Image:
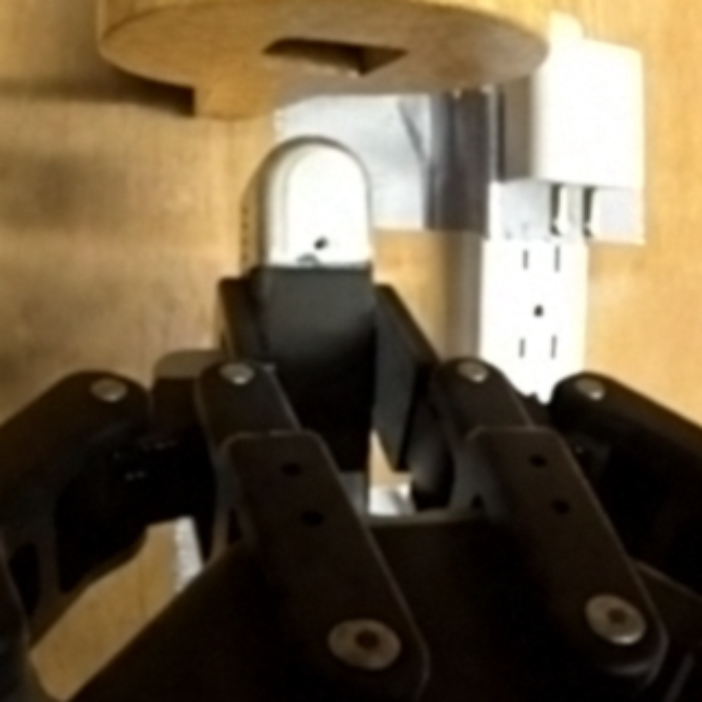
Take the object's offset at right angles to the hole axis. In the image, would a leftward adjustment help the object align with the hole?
No
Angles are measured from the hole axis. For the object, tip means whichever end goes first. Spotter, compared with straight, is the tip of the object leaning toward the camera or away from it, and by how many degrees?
Away from the camera, 9°
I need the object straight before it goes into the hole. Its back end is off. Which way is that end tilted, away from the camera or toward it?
Toward the camera.
